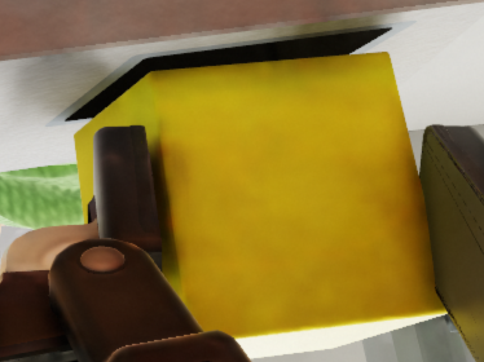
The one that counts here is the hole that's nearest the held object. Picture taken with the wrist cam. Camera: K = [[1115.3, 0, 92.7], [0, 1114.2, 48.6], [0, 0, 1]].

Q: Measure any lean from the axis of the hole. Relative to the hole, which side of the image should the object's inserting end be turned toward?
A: Left

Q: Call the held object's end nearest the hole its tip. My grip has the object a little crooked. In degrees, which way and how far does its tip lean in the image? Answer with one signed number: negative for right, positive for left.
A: -2°

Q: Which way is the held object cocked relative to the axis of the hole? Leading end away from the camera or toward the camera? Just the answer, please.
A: Away

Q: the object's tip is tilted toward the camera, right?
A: no

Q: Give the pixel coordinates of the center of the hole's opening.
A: (220, 76)

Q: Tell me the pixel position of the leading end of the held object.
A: (223, 94)

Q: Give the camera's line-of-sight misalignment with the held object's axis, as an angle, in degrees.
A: 71°

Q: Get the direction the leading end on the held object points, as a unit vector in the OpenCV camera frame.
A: [-0.13, -0.92, 0.38]

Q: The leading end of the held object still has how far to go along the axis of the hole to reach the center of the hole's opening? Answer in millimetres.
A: 2.6 mm

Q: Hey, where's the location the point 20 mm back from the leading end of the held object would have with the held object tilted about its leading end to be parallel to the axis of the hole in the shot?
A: (249, 212)

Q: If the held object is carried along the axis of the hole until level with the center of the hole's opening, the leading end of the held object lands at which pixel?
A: (220, 79)

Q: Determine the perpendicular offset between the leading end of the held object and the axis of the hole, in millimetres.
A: 1.6 mm

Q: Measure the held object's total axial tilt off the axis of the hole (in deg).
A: 4°
